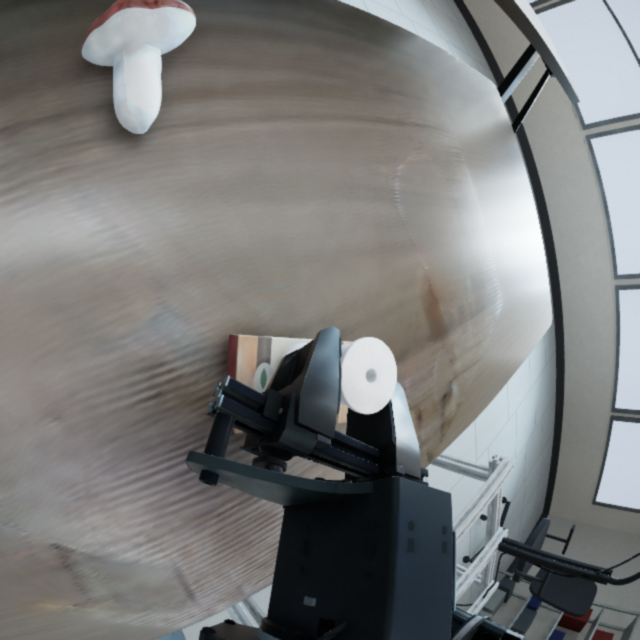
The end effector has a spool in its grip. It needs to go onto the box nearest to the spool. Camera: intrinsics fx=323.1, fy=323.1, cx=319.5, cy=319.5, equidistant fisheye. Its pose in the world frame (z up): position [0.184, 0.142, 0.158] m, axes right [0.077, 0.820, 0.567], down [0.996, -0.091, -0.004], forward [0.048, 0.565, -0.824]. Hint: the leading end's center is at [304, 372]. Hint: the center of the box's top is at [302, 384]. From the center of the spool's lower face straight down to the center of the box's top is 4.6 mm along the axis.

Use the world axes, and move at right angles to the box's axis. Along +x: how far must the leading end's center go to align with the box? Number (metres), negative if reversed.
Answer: 0.0075

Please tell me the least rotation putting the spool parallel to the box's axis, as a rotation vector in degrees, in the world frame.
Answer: [0, 6, 0]

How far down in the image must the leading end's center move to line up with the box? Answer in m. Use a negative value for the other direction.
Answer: 0.0065

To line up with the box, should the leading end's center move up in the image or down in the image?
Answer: down

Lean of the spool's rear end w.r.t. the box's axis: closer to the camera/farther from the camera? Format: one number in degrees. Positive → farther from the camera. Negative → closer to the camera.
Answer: -2

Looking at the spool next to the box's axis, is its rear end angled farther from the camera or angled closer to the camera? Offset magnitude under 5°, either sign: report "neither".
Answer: neither

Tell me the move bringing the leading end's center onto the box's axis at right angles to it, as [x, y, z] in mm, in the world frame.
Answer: [7.5, 0.8, 0.0]

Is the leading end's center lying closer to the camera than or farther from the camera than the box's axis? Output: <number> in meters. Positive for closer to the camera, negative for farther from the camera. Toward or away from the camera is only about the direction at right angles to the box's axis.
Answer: 0.0038

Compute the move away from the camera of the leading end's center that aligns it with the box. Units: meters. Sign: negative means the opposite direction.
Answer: 0.0038

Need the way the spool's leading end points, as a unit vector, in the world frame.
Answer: [0.10, 0.00, -1.00]

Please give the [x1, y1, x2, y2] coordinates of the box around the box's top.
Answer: [234, 334, 358, 434]

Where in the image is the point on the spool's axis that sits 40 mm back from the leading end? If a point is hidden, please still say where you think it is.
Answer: [356, 375]

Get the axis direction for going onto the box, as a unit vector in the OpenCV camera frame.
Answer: [-0.57, 0.00, 0.82]

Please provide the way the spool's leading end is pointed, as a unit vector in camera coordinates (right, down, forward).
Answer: [-0.56, 0.10, 0.82]

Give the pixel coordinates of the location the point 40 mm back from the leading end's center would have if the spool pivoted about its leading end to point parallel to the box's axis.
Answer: [356, 384]

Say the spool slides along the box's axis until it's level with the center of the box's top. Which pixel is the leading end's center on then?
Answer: [300, 371]

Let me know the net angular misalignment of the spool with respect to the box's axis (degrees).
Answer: 6°
